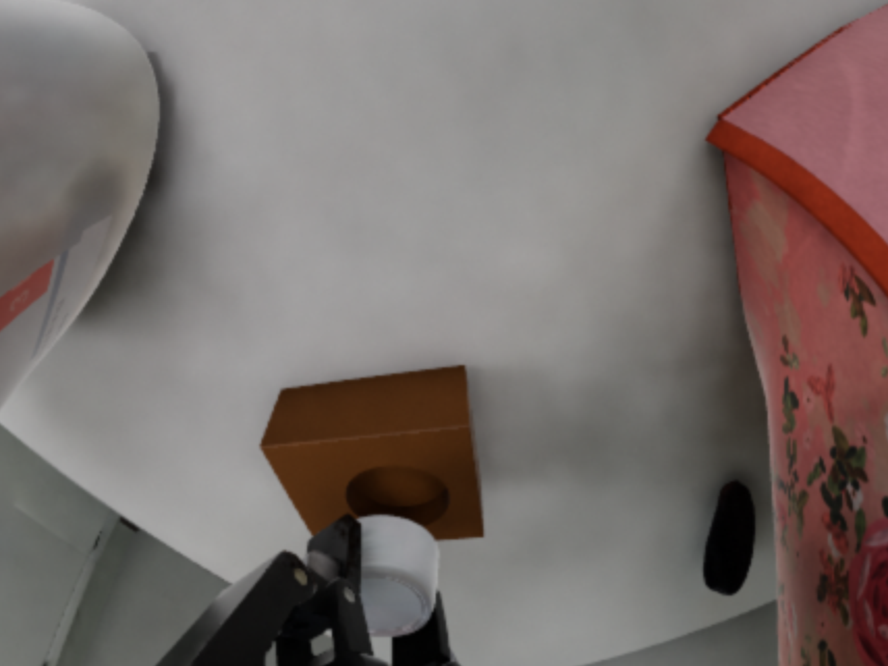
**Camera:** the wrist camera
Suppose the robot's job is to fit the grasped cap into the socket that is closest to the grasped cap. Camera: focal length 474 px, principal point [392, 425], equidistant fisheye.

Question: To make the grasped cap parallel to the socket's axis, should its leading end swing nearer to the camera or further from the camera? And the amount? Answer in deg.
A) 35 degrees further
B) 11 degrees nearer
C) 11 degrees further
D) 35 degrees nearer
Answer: B

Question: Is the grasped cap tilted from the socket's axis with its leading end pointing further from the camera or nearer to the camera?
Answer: Further

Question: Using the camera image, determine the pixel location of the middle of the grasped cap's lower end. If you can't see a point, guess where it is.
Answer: [384, 554]

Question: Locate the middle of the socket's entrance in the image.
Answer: [397, 500]

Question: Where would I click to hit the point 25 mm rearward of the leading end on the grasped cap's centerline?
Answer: [378, 604]

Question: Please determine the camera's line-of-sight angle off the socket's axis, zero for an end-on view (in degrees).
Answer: 53 degrees

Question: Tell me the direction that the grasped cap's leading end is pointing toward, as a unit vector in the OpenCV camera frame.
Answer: [0.07, -0.53, 0.84]

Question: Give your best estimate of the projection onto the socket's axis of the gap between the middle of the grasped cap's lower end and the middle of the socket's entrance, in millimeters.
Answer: 28 mm

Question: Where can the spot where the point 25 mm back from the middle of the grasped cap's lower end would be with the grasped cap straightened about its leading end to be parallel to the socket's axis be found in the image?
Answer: [378, 611]

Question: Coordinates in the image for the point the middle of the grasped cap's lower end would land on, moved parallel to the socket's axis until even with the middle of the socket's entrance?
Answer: [389, 499]

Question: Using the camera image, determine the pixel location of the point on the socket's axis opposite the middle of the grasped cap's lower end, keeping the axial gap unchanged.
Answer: [393, 555]
